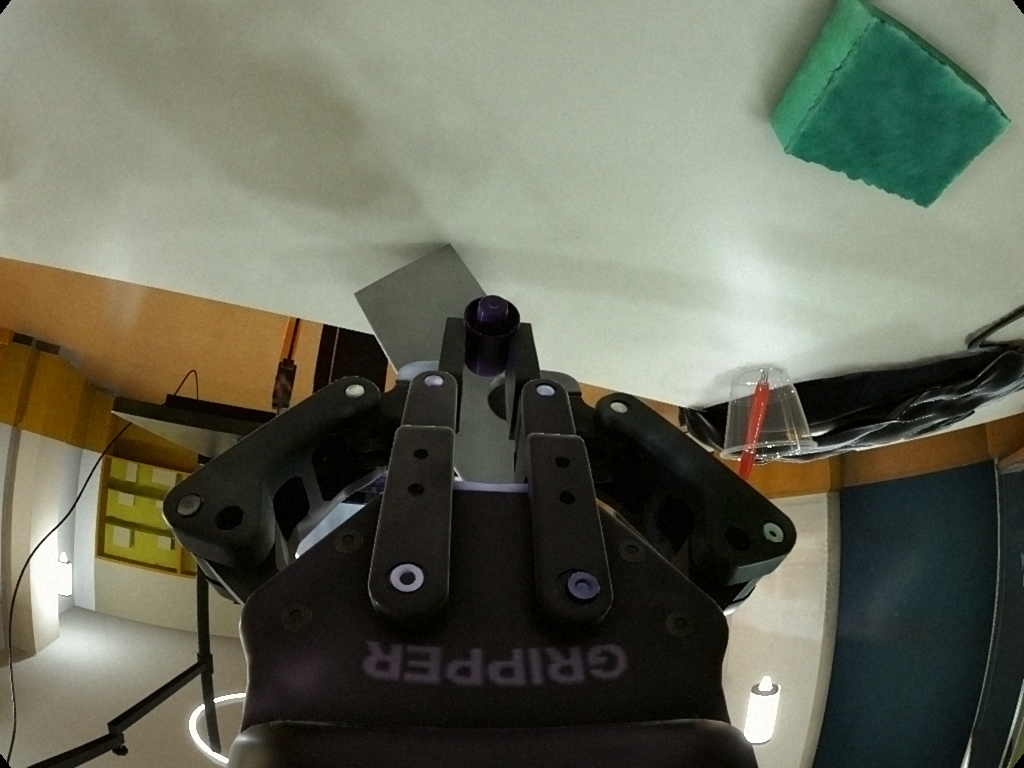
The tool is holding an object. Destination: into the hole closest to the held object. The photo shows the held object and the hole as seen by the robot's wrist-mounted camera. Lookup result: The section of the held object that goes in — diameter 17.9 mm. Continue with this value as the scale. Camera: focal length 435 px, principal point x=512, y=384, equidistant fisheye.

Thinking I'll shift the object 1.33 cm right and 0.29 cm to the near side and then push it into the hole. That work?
No. Swing the object's tail end 17° to the near side, pivoting on its leading end. Then make that move, and guide it straight in.
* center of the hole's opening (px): x=512, y=396
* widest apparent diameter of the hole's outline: 51 px
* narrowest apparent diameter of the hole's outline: 49 px
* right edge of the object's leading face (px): x=508, y=363
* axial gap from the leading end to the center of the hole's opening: 3.11 cm
